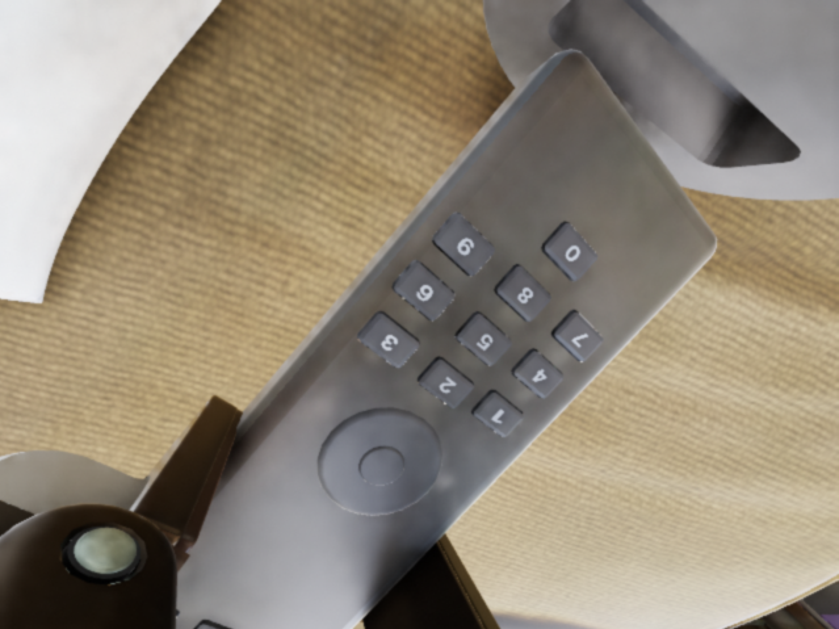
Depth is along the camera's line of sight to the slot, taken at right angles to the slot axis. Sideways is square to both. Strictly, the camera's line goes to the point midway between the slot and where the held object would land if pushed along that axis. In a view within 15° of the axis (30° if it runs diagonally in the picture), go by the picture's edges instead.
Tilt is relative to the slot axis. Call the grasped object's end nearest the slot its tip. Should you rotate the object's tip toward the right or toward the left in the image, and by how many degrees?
Toward the left, 10°
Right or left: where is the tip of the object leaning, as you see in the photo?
right
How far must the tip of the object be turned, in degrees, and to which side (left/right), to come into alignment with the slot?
10 degrees, left
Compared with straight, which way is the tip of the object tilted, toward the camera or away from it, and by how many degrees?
Away from the camera, 9°
